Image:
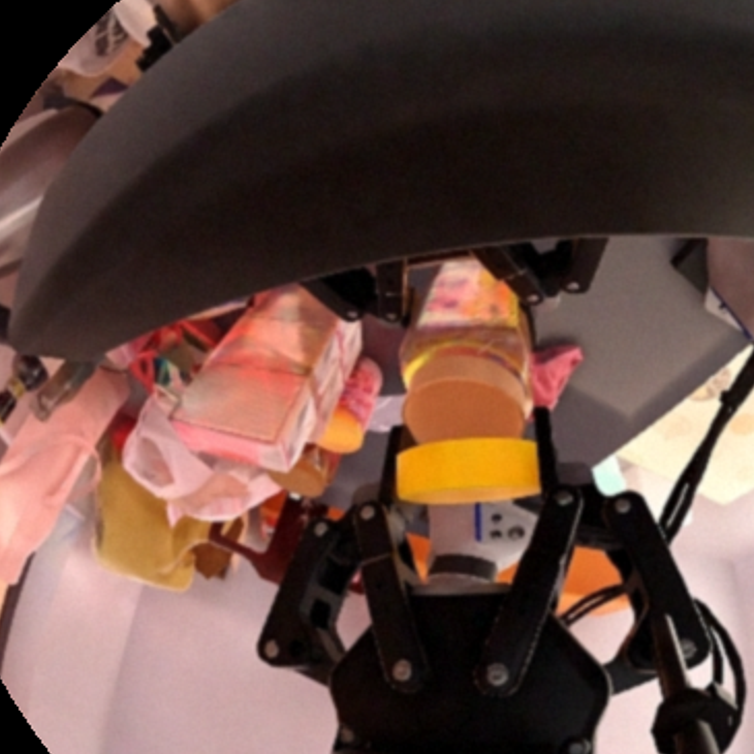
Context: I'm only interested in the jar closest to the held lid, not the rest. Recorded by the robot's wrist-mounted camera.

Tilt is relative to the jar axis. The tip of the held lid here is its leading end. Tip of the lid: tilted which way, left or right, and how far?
10° to the left
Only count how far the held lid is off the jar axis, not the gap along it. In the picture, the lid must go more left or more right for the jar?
More left
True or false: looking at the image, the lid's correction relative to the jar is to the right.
False
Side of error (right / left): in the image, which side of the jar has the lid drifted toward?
Right
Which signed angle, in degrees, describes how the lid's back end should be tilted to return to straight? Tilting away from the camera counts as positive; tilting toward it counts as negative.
-23°
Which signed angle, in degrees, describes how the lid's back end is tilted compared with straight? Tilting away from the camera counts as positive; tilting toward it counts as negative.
+23°
